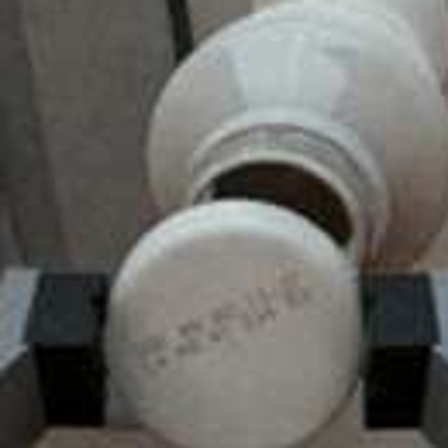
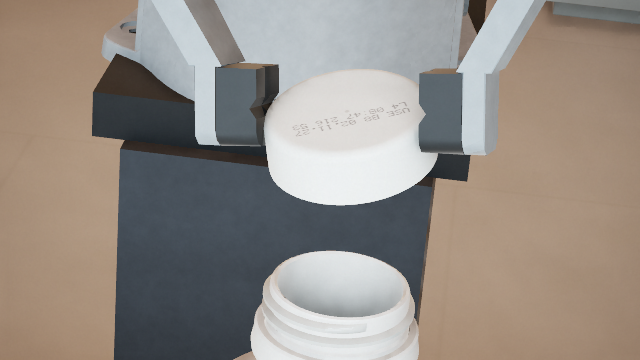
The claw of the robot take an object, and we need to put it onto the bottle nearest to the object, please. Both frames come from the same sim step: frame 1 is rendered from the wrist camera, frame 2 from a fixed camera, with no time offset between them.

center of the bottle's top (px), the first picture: x=271, y=240
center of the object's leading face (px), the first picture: x=236, y=321
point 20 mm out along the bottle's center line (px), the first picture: x=252, y=287
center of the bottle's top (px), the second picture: x=340, y=283
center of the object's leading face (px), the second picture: x=353, y=157
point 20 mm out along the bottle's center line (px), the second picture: x=347, y=208
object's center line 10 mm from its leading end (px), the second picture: x=348, y=120
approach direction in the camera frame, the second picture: [-0.08, 0.89, 0.44]
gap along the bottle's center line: 33.0 mm
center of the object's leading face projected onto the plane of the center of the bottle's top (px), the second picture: x=341, y=283
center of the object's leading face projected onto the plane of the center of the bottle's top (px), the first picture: x=269, y=239
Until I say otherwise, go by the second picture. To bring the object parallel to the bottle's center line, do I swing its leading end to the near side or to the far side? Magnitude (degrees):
near side, 8.1 degrees
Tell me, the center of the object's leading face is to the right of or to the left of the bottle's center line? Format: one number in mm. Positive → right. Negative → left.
0.2
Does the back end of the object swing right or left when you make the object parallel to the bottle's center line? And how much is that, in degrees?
right, 10.5 degrees
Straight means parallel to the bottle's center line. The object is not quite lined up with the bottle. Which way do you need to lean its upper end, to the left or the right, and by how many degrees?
To the right, 10.5°
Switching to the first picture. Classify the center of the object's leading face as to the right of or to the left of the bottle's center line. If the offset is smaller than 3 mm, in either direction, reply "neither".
neither
